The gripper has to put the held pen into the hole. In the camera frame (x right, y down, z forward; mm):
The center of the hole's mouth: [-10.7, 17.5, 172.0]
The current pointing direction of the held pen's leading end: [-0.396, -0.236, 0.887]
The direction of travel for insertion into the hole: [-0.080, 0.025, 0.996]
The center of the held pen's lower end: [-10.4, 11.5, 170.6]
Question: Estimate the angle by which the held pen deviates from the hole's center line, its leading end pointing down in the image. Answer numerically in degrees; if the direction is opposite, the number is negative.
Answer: -15
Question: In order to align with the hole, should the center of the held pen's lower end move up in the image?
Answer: No
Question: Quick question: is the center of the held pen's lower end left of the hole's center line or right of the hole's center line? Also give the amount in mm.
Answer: Right, 0.2 mm
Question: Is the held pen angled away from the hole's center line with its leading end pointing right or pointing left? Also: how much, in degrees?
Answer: Left, 19°
